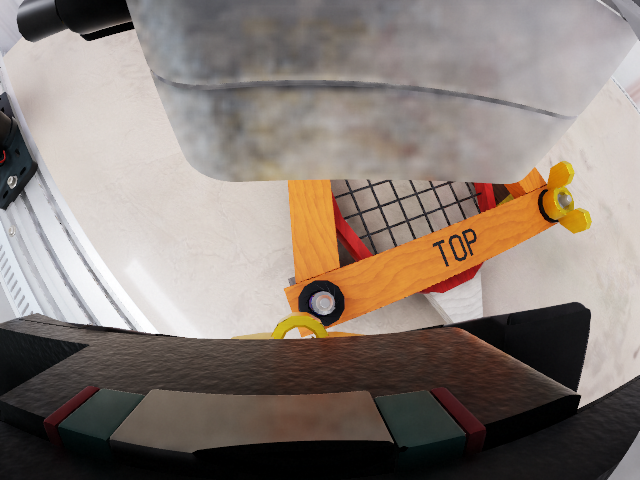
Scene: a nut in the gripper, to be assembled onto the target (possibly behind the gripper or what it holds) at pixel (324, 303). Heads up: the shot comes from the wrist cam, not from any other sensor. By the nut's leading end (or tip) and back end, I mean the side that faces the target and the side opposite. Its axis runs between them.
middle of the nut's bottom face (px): (300, 338)
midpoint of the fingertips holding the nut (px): (301, 357)
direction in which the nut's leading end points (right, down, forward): [-0.07, 0.13, 0.99]
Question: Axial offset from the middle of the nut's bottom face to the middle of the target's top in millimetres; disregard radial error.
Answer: Can't tell exactly when looking along the axis: about 14 to 30 mm. A look from the side would settle it.
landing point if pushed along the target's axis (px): (300, 333)
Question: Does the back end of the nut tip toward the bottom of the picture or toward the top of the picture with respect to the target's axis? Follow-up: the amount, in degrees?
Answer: Unclear from this view: somewhere between 34° up and 36° down. A closer look or another angle would help.
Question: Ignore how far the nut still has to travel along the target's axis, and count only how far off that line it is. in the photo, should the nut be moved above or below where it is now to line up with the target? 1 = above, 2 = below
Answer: 1
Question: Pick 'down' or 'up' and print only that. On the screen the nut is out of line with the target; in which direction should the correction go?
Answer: up
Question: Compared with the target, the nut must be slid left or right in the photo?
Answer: Right
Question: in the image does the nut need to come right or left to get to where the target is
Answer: right
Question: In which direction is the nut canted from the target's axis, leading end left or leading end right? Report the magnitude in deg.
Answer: Unclear from this view: probably between 61° left and 9° right. A closer look or another angle would help.
